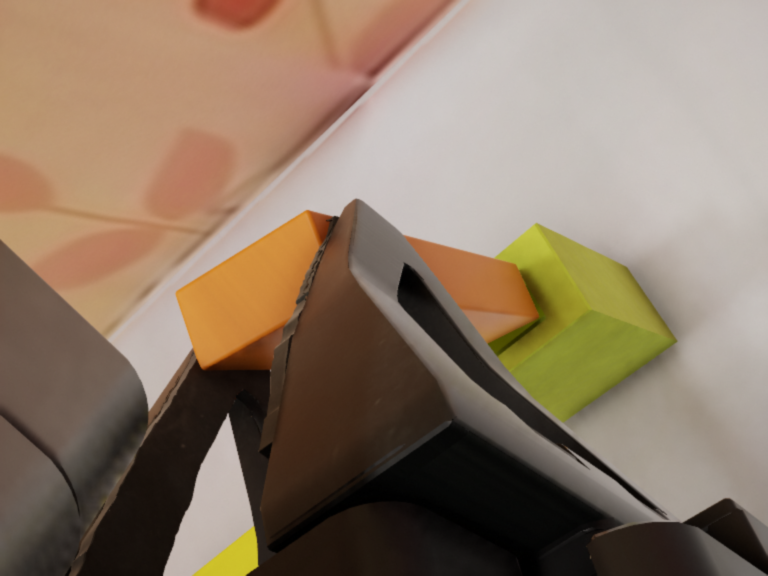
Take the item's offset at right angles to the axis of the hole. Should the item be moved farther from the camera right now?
Yes

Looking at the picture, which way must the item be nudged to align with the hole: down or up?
Down

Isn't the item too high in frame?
Yes

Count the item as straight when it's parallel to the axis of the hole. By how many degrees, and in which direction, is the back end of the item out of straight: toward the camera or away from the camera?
10°, toward the camera

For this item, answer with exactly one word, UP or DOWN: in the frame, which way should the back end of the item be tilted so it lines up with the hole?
UP

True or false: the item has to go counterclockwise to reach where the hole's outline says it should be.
True.
